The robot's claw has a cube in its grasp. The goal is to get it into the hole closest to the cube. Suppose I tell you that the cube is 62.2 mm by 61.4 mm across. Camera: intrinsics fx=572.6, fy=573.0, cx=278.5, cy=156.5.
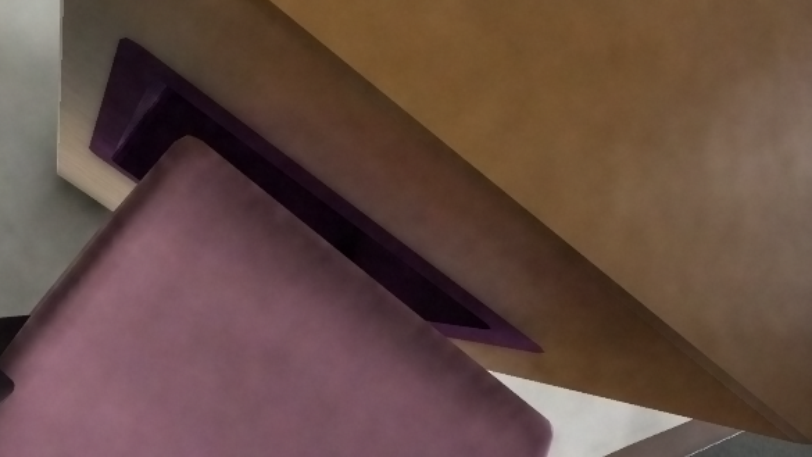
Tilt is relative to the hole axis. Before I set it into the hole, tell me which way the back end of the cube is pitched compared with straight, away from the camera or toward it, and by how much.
Toward the camera by 7.5°

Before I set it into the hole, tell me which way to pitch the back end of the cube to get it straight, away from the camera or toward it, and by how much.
Away from the camera by 7.5°

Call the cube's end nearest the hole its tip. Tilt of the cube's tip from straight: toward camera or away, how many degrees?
Away, 7.5°

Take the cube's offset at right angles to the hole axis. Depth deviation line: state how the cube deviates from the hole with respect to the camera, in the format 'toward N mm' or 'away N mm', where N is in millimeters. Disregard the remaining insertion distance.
toward 9.9 mm

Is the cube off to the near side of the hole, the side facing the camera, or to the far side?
near

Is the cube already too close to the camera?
Yes

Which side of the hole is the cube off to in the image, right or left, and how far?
Right, 9.7 mm
